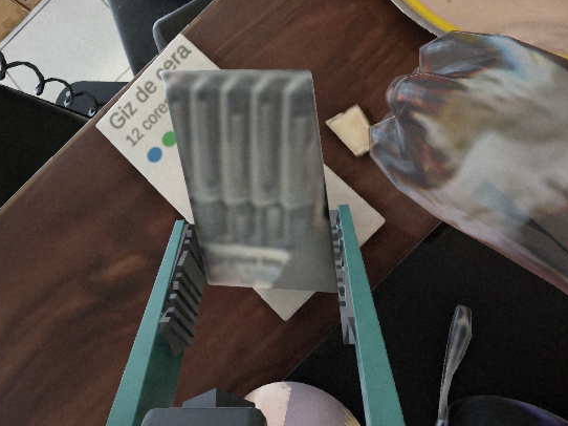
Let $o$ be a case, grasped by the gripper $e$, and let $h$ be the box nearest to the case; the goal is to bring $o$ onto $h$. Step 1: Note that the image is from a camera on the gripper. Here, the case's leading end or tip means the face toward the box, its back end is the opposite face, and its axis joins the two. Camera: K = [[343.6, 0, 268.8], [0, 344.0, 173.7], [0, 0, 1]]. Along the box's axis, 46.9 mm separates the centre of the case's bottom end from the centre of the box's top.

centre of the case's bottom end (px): (261, 180)
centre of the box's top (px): (227, 168)
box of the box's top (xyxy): [93, 31, 387, 328]
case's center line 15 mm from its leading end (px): (255, 191)
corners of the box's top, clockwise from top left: (179, 31), (387, 220), (282, 328), (93, 125)
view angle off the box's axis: 18.6°
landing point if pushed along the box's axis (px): (277, 188)
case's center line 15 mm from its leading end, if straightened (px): (254, 177)
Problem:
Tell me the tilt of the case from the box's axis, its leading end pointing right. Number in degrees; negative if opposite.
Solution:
-1.8
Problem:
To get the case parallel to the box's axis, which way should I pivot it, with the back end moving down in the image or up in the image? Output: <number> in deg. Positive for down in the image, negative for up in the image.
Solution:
-22.5
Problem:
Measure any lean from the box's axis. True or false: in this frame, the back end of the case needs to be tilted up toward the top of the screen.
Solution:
True
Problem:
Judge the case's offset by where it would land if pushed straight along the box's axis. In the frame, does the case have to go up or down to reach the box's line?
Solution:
It has to go up in the frame.
